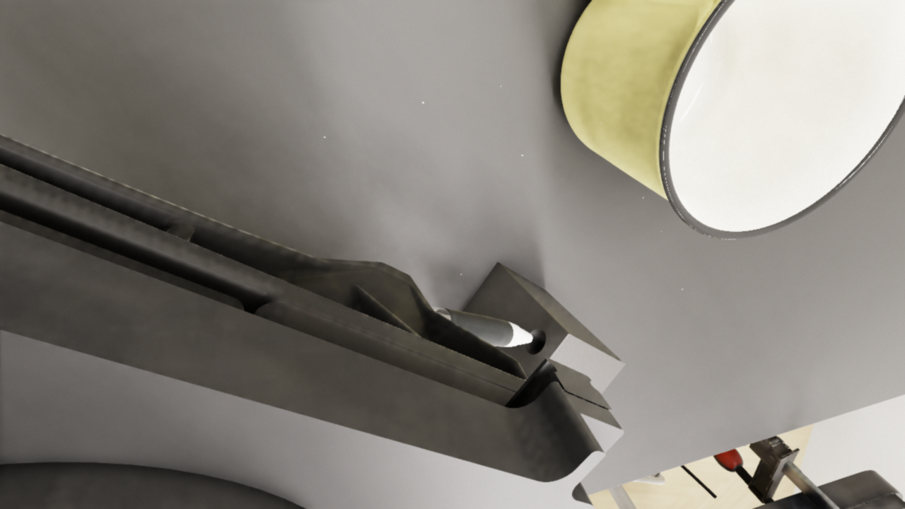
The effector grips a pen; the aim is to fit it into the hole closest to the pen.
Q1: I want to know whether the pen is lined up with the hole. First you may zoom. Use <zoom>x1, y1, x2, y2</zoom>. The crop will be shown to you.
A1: <zoom>450, 260, 580, 390</zoom>
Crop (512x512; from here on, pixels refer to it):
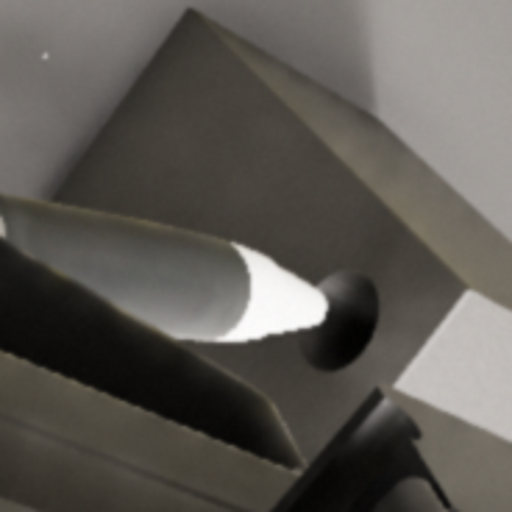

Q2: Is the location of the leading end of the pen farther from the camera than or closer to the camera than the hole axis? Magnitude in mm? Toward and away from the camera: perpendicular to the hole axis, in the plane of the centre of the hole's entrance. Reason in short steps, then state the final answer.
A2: Leading end at x=313, y=307, hole at x=337, y=320
Gap along the axis ≈ 6.5 mm
Pushed straight in, it lands at x=353, y=327
Its miss has a component of 16.8 px closer to the camera
Scale that way ≈ 6.26 px/mm
Offset = 16.8 / 6.26 = 2.7 mm
So: closer, 2.7 mm

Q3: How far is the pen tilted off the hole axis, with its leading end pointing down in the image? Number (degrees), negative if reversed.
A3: -10

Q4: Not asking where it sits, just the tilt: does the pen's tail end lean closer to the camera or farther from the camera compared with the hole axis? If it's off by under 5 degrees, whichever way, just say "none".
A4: closer
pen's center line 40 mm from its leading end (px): x=69, y=264
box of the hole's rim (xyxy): [298, 270, 378, 371]
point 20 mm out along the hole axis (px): x=212, y=257
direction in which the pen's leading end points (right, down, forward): [0.69, 0.23, 0.68]
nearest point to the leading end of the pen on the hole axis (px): x=298, y=300
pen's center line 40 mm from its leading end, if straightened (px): x=38, y=169
